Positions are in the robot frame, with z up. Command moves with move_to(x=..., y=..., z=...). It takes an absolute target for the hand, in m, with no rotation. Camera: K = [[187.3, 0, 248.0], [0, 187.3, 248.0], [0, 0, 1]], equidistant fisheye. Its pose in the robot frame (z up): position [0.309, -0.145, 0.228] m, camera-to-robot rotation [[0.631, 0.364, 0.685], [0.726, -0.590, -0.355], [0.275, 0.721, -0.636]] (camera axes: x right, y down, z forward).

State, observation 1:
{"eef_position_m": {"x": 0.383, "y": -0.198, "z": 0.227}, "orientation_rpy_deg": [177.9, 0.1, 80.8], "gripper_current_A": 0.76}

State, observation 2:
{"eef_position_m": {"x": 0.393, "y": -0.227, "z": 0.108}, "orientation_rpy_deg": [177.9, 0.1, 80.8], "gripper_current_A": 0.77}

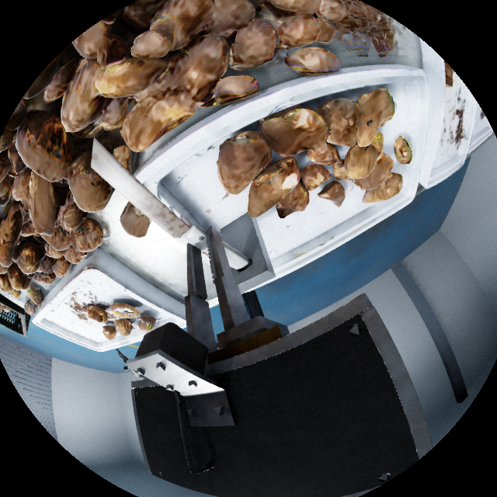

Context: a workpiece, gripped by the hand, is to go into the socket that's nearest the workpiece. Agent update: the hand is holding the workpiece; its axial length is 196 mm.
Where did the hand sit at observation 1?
{"x": 0.383, "y": -0.198, "z": 0.227}
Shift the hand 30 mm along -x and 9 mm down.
move_to(x=0.363, y=-0.227, z=0.099)
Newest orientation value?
[177.9, 0.1, 80.8]
